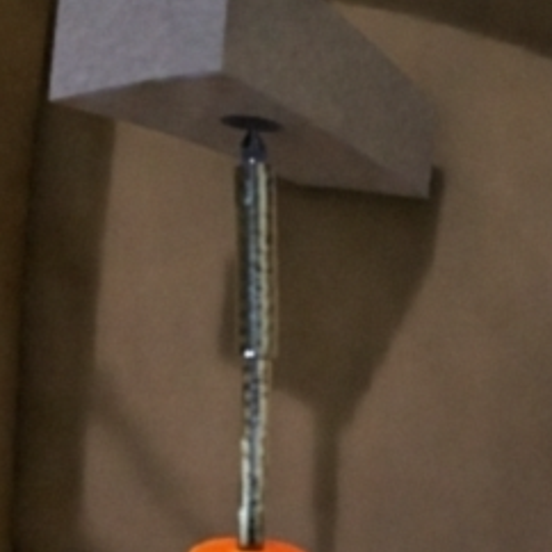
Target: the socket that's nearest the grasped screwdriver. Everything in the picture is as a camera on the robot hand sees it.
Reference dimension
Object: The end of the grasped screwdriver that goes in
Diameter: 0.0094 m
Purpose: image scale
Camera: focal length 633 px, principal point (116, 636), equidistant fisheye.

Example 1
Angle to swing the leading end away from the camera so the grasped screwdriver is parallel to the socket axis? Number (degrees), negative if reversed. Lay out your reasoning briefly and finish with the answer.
If it were straight, the grasped screwdriver would be seen about 76° from end-on
It's seen about 66° from end-on
Its tail end leans 76 - 66 = 10° toward the camera, so its leading end points away from the camera
Answer: -10
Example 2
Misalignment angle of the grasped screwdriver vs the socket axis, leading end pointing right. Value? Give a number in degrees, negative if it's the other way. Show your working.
Leading end at (252, 128)
50 mm back along its center line: (256, 323)
If it were straight, that would be at (230, 322)
The difference has a component of 25.3 px right
At about 4.27 px/mm, that's 25.3 / 4.27 = 5.9 mm
Its tail end leans asin(5.9 / 50) = 7° that way, so its leading end points left
Answer: -7
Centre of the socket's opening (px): (251, 123)
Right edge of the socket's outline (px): (284, 128)
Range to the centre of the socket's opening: 16.2 cm
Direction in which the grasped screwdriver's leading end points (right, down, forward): [-0.01, -0.93, -0.37]
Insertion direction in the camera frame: [0.08, -0.84, -0.54]
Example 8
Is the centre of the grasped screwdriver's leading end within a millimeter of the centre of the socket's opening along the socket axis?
Yes
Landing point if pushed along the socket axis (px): (252, 126)
